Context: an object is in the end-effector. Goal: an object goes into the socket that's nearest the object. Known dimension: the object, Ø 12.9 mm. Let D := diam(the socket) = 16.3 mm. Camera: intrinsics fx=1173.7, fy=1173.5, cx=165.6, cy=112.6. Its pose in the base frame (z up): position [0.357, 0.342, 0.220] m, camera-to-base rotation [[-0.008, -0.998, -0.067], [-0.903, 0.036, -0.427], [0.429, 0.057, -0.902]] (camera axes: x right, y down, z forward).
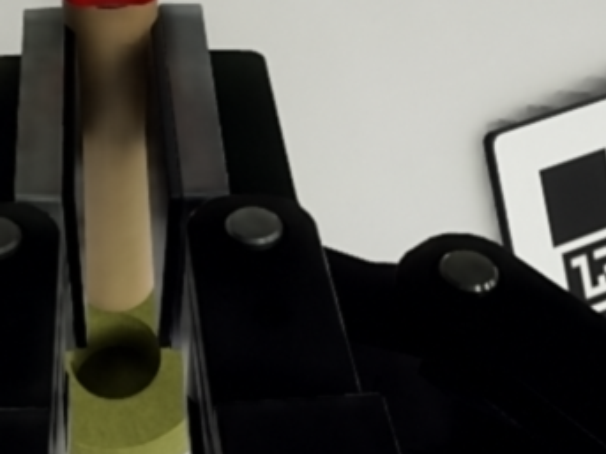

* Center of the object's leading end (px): (115, 275)
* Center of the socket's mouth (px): (115, 355)
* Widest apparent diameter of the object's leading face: 79 px
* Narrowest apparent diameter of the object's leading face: 71 px
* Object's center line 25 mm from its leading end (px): (113, 197)
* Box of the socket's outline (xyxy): [69, 313, 161, 399]
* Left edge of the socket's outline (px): (69, 358)
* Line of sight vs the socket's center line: 23°
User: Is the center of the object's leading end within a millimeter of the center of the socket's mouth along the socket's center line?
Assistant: No
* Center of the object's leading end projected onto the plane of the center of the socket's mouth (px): (118, 333)
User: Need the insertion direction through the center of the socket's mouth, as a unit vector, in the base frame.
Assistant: [-0.62, -0.32, -0.72]
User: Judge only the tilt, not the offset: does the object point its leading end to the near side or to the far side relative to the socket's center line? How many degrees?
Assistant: 0°
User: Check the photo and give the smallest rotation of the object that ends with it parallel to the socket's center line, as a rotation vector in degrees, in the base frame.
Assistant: [-1, 0, 1]
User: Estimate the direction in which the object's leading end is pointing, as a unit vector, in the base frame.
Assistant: [-0.63, -0.31, -0.72]
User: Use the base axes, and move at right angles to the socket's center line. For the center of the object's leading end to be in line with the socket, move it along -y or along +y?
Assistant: +y
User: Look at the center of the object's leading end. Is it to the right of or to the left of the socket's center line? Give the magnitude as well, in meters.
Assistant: Right, 0.001 m
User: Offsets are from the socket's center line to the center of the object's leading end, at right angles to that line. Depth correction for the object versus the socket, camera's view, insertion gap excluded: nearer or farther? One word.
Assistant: nearer
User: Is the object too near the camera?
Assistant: No
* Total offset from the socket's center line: 0.004 m
